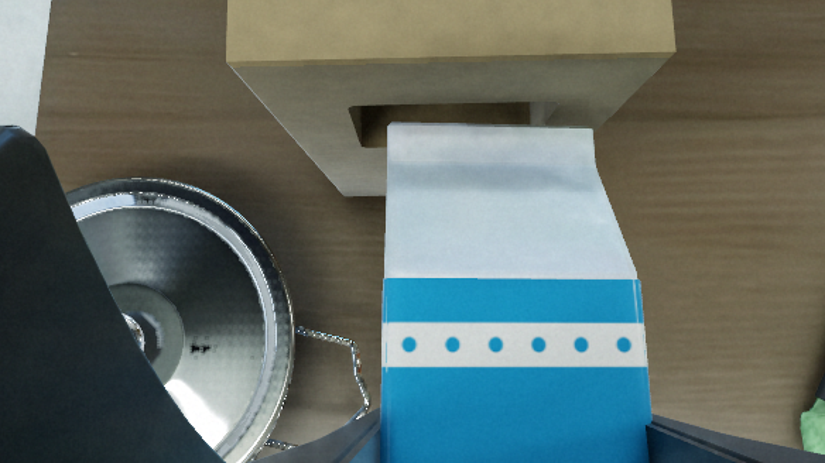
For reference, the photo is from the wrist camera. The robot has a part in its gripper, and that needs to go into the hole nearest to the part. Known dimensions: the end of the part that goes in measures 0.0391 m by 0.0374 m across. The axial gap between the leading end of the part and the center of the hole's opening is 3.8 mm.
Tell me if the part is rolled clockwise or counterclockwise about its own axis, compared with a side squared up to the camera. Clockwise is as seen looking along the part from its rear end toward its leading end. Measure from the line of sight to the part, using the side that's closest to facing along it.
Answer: clockwise
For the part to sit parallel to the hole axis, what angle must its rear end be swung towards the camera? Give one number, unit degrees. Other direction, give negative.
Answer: -5
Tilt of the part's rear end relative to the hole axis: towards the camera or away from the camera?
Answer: towards
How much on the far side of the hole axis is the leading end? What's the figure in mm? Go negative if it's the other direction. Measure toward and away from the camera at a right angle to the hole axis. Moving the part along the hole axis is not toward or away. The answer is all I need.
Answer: -17.8
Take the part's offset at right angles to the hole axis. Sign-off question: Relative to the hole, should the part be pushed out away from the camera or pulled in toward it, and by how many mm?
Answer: Out away from the camera, 17.8 mm
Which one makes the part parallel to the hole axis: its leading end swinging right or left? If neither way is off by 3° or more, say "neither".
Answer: neither
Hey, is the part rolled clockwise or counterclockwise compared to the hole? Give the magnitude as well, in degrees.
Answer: 3° clockwise
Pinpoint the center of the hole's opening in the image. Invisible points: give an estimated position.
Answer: (449, 127)
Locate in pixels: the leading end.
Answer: (490, 124)
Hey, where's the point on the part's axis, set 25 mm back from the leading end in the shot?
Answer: (494, 259)
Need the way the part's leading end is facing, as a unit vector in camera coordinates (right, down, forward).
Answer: [-0.01, -0.96, 0.26]
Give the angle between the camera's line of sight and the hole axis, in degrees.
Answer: 77
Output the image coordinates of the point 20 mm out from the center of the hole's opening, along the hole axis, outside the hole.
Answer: (452, 222)
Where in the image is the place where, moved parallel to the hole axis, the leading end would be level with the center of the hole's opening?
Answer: (489, 104)
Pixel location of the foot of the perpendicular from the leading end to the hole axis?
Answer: (449, 145)
